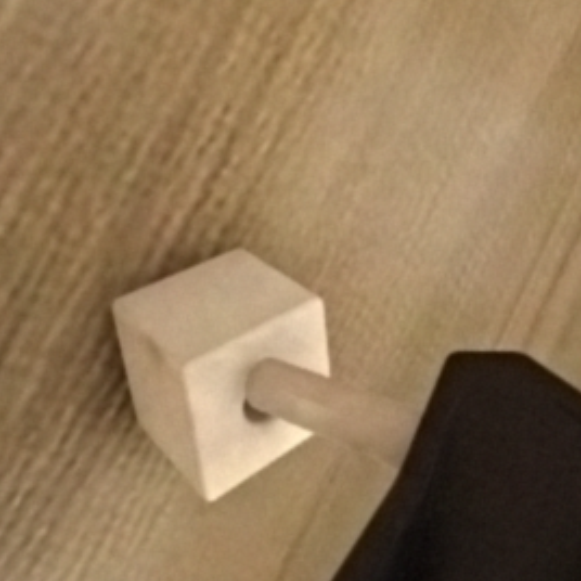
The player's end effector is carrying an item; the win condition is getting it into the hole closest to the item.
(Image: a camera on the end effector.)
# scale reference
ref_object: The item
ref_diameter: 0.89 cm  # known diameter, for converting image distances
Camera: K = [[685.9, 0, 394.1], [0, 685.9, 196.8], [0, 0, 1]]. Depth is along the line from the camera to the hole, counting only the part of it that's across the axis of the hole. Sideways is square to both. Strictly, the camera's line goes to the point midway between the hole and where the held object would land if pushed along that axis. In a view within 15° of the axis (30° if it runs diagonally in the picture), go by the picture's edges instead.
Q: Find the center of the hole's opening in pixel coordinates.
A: (269,399)
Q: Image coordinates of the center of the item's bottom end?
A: (263,382)
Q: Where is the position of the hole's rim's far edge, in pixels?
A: (283,411)
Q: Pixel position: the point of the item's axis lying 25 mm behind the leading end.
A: (376,425)
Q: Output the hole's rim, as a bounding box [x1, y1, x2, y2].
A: [244, 373, 293, 426]
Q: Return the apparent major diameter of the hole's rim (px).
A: 60 px
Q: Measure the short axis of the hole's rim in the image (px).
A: 38 px
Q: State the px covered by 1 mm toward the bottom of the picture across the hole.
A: 5.9
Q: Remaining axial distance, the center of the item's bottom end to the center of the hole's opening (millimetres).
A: 1 mm
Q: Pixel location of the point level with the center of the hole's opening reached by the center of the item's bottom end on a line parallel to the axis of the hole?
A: (259,378)
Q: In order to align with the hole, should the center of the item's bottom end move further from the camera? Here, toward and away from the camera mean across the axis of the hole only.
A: yes
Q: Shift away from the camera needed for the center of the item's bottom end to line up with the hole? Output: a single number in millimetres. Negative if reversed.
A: 6
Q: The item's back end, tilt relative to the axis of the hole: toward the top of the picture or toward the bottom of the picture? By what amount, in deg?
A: up, 12.9°
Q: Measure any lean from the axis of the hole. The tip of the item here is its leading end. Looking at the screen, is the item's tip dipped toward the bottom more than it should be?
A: Yes
